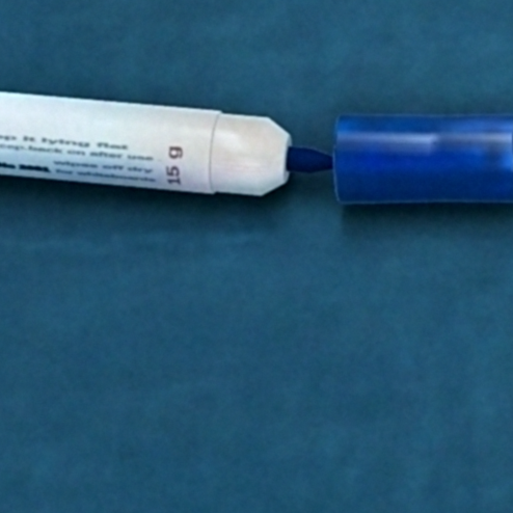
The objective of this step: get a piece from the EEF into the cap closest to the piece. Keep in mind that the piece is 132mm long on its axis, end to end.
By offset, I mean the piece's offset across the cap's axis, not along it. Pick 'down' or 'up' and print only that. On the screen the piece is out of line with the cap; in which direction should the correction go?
up
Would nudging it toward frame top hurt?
No
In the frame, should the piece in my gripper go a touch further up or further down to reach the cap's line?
up
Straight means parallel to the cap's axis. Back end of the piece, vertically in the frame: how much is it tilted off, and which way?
5°, up
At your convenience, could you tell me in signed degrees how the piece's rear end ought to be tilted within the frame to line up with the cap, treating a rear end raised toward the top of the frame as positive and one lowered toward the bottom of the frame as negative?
-5°
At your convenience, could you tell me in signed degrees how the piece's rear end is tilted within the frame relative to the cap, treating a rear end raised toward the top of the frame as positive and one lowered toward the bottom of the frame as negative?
+5°
